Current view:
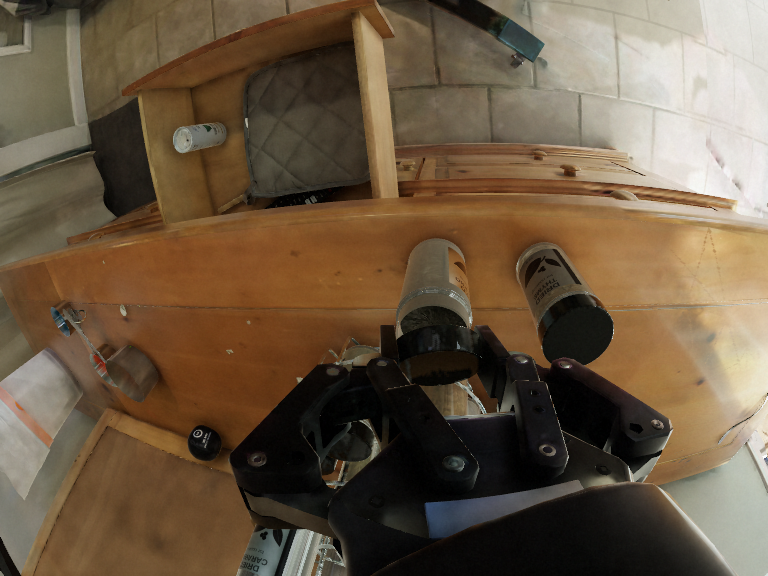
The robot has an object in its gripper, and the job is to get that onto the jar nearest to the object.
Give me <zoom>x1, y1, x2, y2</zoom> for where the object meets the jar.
<zoom>340, 260, 510, 430</zoom>
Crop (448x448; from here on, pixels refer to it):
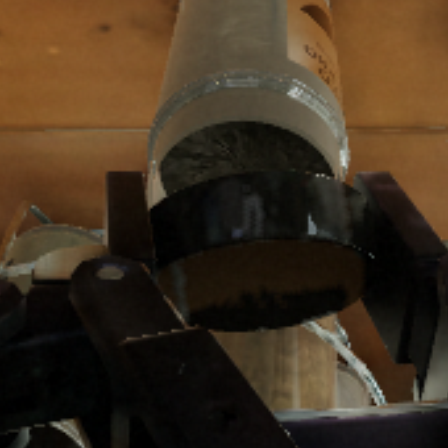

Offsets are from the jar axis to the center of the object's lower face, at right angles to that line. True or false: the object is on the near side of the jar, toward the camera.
True

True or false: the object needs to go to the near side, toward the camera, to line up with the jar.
False

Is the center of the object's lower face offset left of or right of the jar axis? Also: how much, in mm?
2.2 mm right

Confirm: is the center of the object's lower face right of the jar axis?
yes

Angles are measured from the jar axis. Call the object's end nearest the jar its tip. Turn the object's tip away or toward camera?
away

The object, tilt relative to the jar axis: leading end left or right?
left

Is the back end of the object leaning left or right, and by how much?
Right, 7.6°
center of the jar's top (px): (244, 199)
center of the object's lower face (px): (254, 229)
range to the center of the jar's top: 17.6 cm
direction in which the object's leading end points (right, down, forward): [0.00, -0.80, 0.61]
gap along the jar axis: 12.4 mm
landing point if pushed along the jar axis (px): (256, 189)
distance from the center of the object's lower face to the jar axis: 3.4 mm
